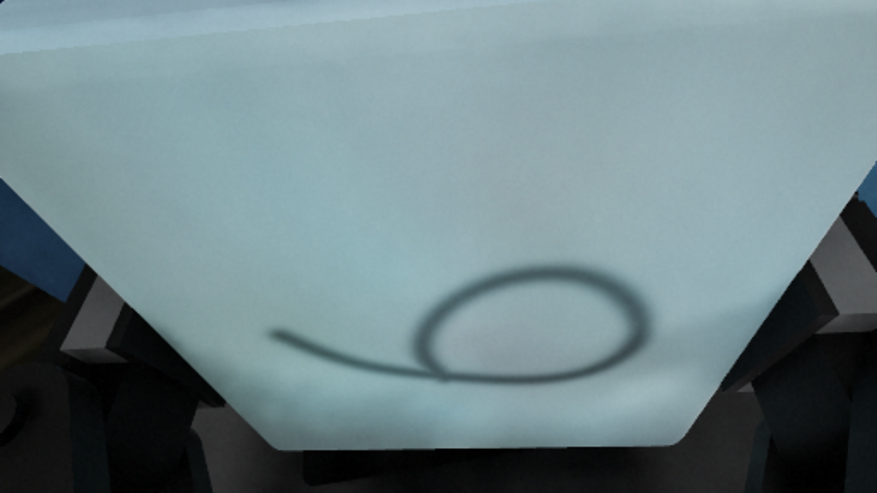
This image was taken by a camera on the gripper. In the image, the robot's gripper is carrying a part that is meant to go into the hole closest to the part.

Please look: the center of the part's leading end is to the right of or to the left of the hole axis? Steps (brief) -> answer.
Leading end at [465, 288], hole at [449, 299]
Gap along the axis ≈ 10.2 mm
Pushed straight in, it lands at [470, 309]
Its miss has a component of 17.7 px right
Scale that way ≈ 4.09 px/mm
Offset = 17.7 / 4.09 = 4.3 mm
Final answer: Right
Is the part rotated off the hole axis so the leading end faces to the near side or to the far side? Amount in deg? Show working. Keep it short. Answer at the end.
Leading end at [465, 288]
50 mm back along its center line: [447, 72]
If it were straight, that would be at [413, 107]
The difference has a component of 27.3 px to the far side
At about 4.35 px/mm, that's 27.3 / 4.35 = 6.3 mm
Its rear end leans asin(6.3 / 50) = 7° that way, so its leading end points to the near side
Final answer: Near side, 7°
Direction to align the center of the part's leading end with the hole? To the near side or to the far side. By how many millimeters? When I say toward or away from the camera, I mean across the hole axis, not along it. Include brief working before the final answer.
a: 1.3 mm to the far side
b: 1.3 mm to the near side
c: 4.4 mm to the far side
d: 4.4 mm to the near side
Leading end at [465, 288], hole at [449, 299]
Gap along the axis ≈ 10.2 mm
Pushed straight in, it lands at [470, 309]
Its miss has a component of 15.9 px to the near side
Scale that way ≈ 3.62 px/mm
Offset = 15.9 / 3.62 = 4.4 mm
Final answer: c
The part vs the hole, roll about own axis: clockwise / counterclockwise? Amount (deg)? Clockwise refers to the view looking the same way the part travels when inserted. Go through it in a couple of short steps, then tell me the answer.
Across its leading end, its midline runs from [315, 294] to [622, 281]
Matched to the hole, that would run from [312, 309] to [617, 267]
So it's rolled about 7° clockwise
Final answer: Clockwise, 7°
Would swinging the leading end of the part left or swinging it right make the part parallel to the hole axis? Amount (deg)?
Right, 7°
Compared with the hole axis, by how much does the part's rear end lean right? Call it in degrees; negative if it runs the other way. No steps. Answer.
7
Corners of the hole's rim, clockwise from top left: [315, 217], [555, 163], [658, 427], [300, 488]
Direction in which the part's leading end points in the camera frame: [0.09, 0.69, 0.72]
